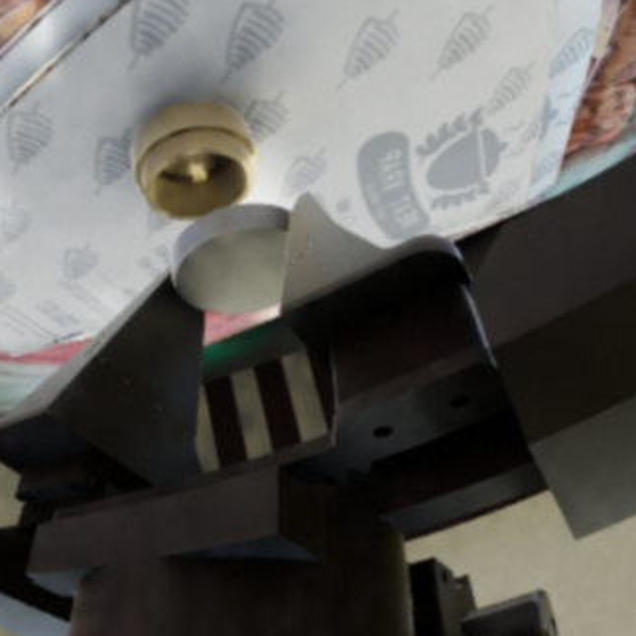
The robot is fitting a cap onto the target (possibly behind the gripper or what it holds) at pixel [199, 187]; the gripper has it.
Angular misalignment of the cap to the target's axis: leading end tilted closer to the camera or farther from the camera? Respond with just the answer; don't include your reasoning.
Farther
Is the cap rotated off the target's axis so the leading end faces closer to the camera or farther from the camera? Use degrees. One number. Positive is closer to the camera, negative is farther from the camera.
-6
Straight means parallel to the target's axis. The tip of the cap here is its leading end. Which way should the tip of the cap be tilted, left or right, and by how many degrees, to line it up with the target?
Left, 2 degrees
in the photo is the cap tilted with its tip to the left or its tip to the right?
right
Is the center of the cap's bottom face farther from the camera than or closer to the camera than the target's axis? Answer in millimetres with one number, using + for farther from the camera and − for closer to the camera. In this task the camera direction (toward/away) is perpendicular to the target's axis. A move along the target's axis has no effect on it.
-1
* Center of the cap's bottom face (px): (241, 251)
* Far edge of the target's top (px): (208, 218)
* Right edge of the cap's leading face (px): (312, 237)
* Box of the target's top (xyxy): [144, 148, 254, 221]
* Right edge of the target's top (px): (254, 174)
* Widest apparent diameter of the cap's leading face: 143 px
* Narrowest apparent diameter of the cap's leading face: 88 px
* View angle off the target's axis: 51°
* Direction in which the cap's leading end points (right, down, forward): [-0.12, -0.72, 0.68]
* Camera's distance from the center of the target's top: 18.2 cm
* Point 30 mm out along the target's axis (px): (217, 270)
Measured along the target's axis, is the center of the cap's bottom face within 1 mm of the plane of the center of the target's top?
No
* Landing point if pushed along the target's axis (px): (223, 178)
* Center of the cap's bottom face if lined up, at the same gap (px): (215, 260)
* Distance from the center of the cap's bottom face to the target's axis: 8 mm
